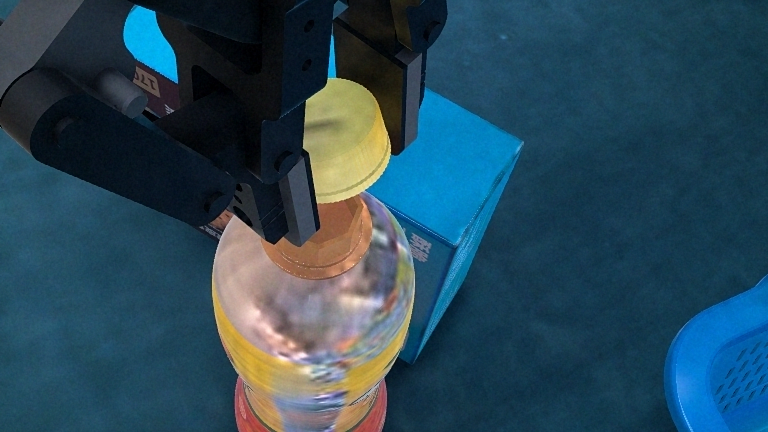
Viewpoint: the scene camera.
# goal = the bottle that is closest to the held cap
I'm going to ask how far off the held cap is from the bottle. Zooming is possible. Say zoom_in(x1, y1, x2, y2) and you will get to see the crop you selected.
zoom_in(190, 70, 410, 290)
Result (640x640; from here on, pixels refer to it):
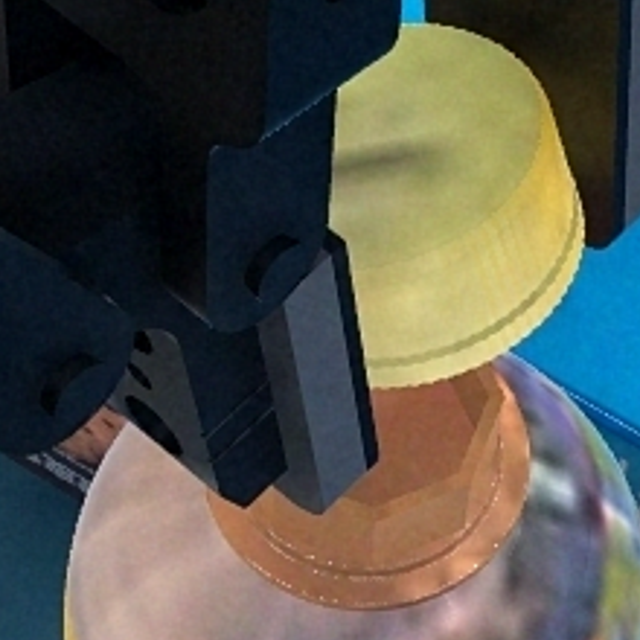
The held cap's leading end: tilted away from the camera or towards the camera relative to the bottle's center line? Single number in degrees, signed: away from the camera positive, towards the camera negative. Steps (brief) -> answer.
Leading end at (410, 253)
10 mm back along its center line: (385, 172)
If it were straight, that would be at (416, 192)
The difference has a component of 21.1 px away from the camera
At about 10.31 px/mm, that's 21.1 / 10.31 = 2.0 mm
Its top leans asin(2.0 / 10) = 12° that way, so its leading end points towards the camera
Final answer: -12
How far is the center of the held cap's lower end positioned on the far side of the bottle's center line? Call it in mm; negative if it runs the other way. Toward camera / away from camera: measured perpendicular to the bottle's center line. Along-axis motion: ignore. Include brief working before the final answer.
Leading end at (410, 253), bottle at (370, 398)
Gap along the axis ≈ 21.9 mm
Pushed straight on, it lands at (399, 371)
Its miss has a component of 29.1 px away from the camera
Scale that way ≈ 9.57 px/mm
Offset = 29.1 / 9.57 = 3.0 mm
Final answer: 3.0
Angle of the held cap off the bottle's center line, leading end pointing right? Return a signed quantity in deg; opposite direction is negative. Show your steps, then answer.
Leading end at (410, 253)
10 mm back along its center line: (385, 172)
If it were straight, that would be at (416, 192)
The difference has a component of 32.8 px left
At about 12.1 px/mm, that's 32.8 / 12.1 = 2.7 mm
Its top leans asin(2.7 / 10) = 16° that way, so its leading end points right
Final answer: 16
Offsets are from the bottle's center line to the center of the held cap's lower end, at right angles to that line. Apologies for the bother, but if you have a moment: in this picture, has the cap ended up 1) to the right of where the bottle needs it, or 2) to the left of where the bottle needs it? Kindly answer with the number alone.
1
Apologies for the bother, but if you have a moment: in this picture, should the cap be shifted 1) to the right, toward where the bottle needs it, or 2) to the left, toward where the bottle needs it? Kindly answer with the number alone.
2
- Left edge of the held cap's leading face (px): (239, 271)
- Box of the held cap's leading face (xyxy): [239, 127, 585, 389]
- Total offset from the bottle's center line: 4.0 mm
